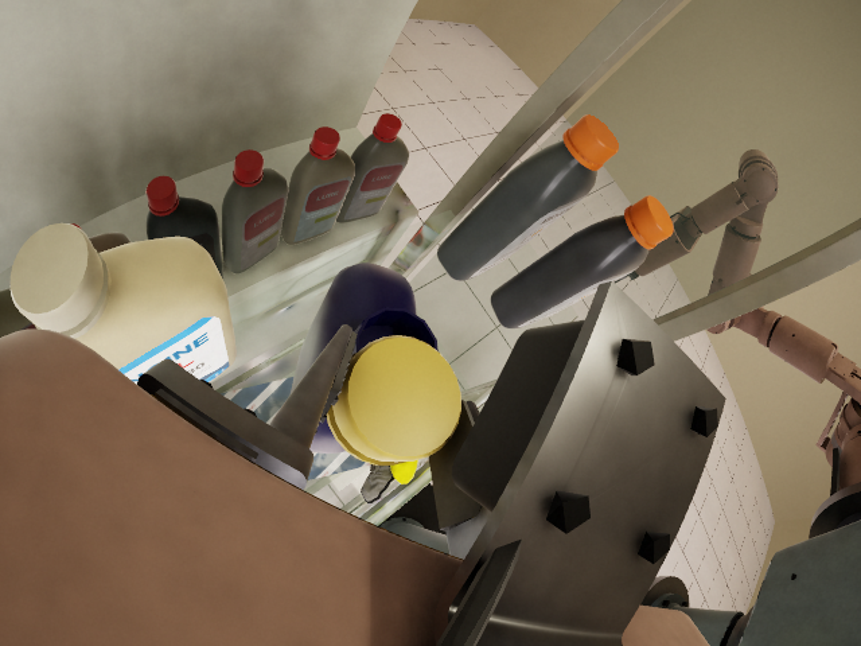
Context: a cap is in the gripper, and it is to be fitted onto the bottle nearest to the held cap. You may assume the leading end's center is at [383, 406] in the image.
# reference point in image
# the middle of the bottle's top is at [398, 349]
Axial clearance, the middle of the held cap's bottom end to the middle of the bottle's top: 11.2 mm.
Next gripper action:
Shift the cap 10.0 mm right and 27.8 mm up in the image. Then guide it straight on.
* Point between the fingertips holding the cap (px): [394, 393]
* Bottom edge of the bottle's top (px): [397, 393]
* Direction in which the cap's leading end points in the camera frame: [-0.43, 0.34, 0.84]
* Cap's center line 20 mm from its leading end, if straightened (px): [402, 398]
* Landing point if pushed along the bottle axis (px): [374, 410]
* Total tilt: 0 degrees
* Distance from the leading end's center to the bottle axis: 29.6 mm
